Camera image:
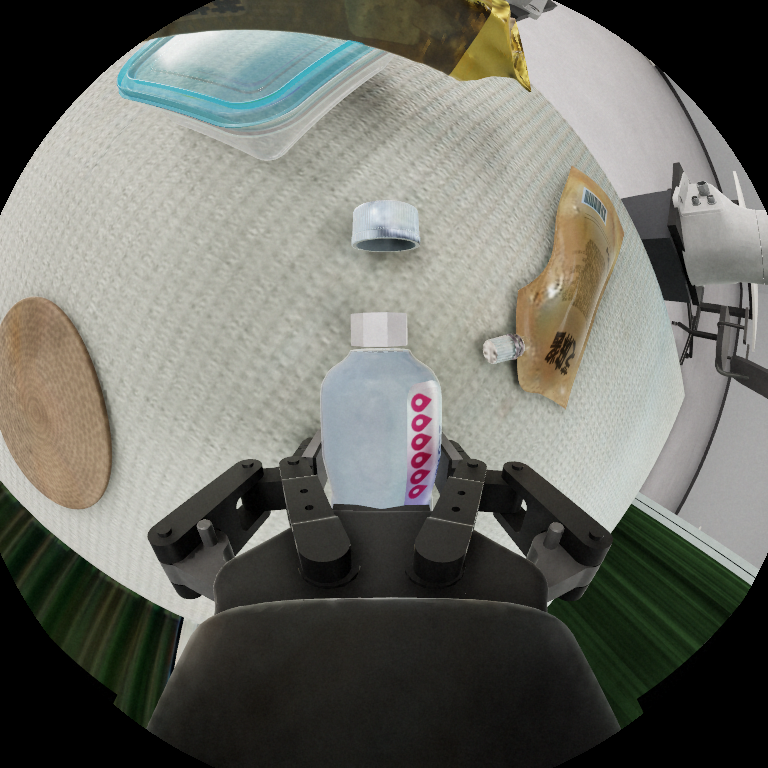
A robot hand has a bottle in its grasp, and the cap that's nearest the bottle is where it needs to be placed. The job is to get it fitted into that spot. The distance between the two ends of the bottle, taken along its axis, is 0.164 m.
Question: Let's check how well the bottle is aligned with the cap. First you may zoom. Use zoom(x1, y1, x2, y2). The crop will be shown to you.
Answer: zoom(220, 110, 620, 510)
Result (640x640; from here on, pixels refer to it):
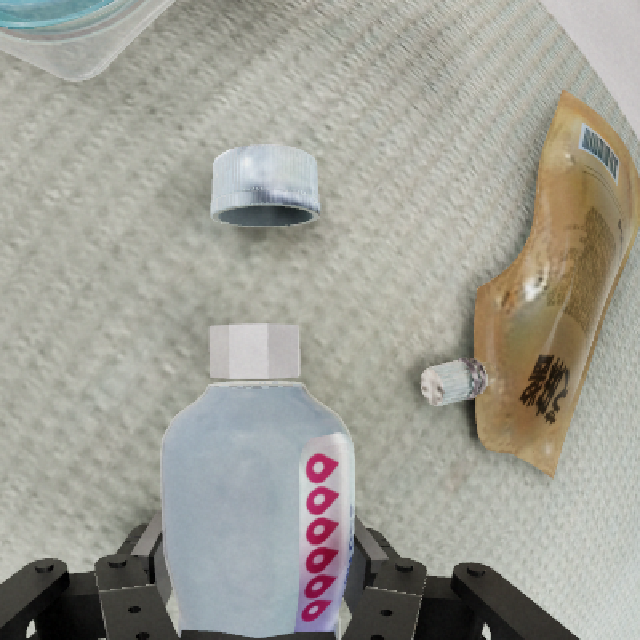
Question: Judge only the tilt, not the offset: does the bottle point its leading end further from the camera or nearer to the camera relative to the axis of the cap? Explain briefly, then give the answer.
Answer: If it were straight, the bottle would be seen about 91° from end-on
It's seen about 88° from end-on
Its rear end leans 91 - 88 = 3° nearer to the camera, so its leading end points further from the camera
Answer: Further
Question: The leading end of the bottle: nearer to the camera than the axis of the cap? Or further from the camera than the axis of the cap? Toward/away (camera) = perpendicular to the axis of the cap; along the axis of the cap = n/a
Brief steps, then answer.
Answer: Leading end at (255, 325), cap at (265, 216)
Gap along the axis ≈ 31.3 mm
Pushed straight in, it lands at (255, 213)
Its miss has a component of 3.1 px nearer to the camera
Scale that way ≈ 0.77 px/mm
Offset = 3.1 / 0.77 = 4.0 mm
Answer: Nearer
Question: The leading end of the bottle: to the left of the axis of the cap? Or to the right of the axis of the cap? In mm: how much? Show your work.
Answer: Leading end at (255, 325), cap at (265, 216)
Gap along the axis ≈ 31.3 mm
Pushed straight in, it lands at (255, 213)
Its miss has a component of 10.3 px to the left
Scale that way ≈ 3.64 px/mm
Offset = 10.3 / 3.64 = 2.8 mm
Answer: Left, 2.8 mm
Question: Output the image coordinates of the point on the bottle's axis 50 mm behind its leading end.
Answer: (256, 501)
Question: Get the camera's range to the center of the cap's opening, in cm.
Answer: 13.4 cm
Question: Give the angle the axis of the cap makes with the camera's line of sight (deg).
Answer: 78 deg
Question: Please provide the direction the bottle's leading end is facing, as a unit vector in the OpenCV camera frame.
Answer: [0.00, -0.98, -0.20]
